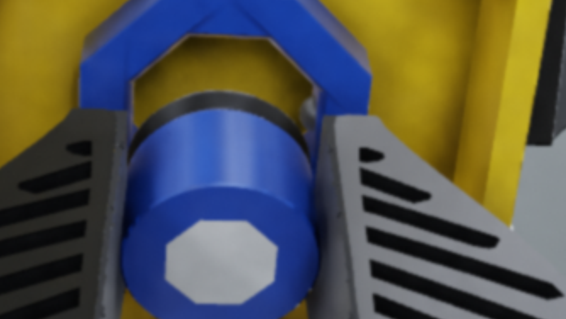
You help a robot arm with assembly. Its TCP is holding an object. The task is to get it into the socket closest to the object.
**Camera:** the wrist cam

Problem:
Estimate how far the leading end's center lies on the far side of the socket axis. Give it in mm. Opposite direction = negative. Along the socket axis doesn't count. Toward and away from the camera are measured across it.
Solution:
+0.3

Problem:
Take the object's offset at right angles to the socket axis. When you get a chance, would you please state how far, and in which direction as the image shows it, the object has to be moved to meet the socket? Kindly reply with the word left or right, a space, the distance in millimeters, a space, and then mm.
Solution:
right 0.7 mm

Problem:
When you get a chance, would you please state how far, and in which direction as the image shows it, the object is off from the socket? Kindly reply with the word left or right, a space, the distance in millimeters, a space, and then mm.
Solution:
left 0.7 mm

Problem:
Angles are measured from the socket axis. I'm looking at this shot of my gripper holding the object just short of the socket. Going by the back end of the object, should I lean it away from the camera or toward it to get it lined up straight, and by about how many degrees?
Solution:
Toward the camera, 5.7°

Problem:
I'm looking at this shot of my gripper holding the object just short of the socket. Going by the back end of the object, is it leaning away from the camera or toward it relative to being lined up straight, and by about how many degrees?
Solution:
Away from the camera, 5.7°
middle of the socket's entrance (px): (222, 124)
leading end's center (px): (218, 154)
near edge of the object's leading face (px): (216, 83)
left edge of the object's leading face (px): (131, 157)
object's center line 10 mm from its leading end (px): (219, 207)
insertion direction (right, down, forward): [-0.05, -0.47, 0.88]
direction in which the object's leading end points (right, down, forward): [-0.05, -0.55, 0.83]
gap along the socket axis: 6.8 mm
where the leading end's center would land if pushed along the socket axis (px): (217, 126)
